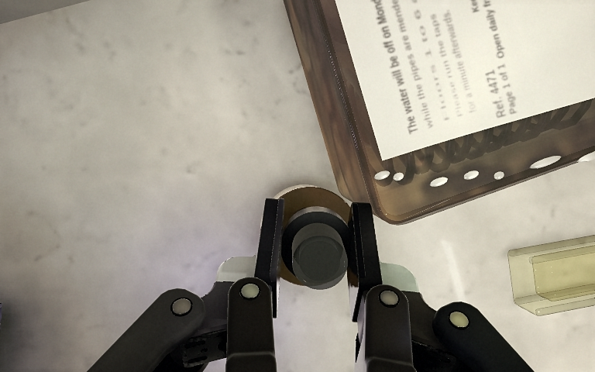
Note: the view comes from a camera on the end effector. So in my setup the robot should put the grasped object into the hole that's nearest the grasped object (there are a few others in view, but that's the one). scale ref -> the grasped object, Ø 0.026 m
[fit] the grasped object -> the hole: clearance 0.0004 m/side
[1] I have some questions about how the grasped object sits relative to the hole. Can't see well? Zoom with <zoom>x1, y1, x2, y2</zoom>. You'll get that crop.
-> <zoom>250, 140, 390, 280</zoom>
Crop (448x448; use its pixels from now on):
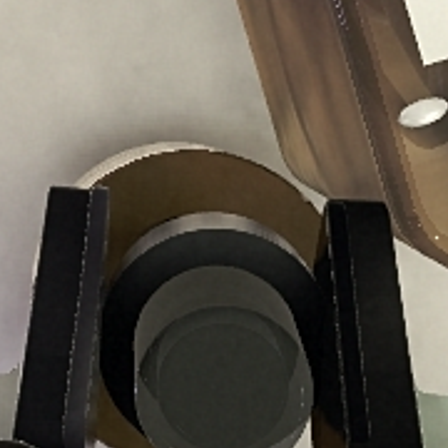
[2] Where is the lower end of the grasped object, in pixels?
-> (211, 316)
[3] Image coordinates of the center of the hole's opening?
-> (192, 310)
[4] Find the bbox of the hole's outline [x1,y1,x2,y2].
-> [96, 215, 288, 405]
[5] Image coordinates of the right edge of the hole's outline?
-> (289, 309)
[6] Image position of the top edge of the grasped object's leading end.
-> (211, 209)
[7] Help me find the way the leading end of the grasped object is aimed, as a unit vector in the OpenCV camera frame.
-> [0.01, -0.06, 1.00]
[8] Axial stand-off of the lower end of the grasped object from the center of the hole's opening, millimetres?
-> Hard to tell when looking along the axis: about 22 to 42 mm. A look from the side would help.
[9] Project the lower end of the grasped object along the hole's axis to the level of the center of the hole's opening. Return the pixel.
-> (190, 289)
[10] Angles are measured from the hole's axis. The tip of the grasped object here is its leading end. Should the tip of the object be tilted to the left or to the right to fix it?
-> The tip should be tilted to the left.
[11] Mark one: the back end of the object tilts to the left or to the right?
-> left
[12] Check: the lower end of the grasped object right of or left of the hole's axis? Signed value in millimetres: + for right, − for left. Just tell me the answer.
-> -0.3
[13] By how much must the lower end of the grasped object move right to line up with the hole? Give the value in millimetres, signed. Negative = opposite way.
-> 0.3
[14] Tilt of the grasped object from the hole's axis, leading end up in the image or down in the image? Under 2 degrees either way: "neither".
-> neither
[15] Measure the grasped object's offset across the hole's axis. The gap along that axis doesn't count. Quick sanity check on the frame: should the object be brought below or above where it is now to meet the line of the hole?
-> Below
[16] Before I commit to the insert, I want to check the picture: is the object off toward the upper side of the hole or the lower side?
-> It's off toward the upper side in the picture.
